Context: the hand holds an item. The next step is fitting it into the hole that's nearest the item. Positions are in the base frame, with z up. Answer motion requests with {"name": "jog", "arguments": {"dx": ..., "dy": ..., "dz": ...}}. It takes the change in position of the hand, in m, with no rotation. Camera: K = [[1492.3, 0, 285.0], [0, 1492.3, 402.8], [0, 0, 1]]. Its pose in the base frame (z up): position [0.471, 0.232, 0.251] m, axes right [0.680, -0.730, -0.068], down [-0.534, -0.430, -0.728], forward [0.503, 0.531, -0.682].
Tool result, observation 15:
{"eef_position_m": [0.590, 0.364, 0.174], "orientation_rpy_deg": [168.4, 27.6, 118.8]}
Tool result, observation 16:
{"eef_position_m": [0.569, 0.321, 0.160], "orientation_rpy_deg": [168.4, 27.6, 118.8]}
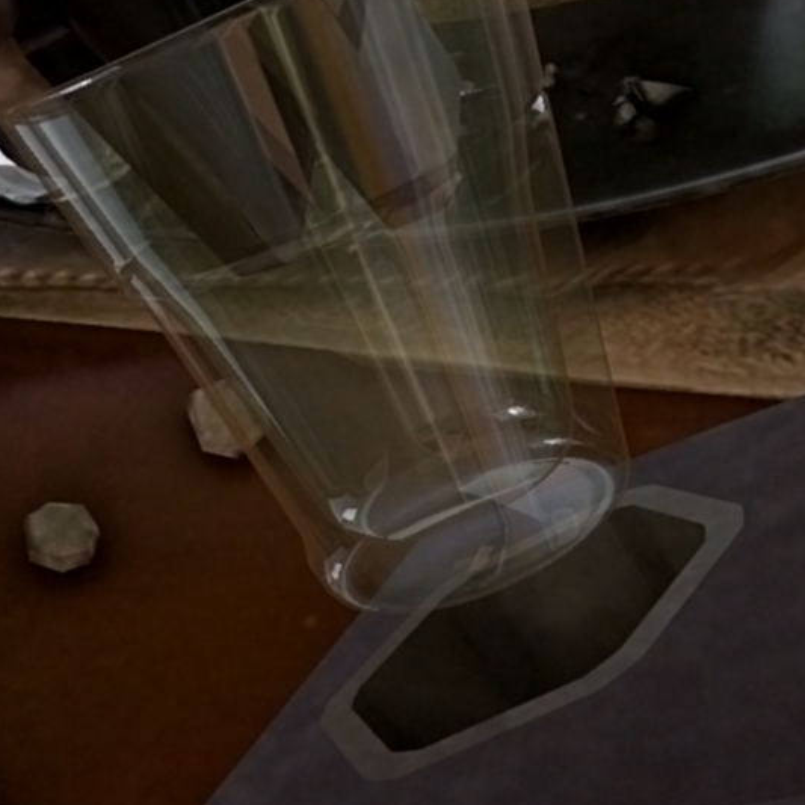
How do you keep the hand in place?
{"name": "jog", "arguments": {"dx": 0.000, "dy": 0.000, "dz": 0.000}}
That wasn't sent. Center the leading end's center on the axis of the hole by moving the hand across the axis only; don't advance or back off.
{"name": "jog", "arguments": {"dx": 0.000, "dy": 0.002, "dz": -0.002}}
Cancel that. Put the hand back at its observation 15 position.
{"name": "jog", "arguments": {"dx": 0.021, "dy": 0.043, "dz": 0.014}}
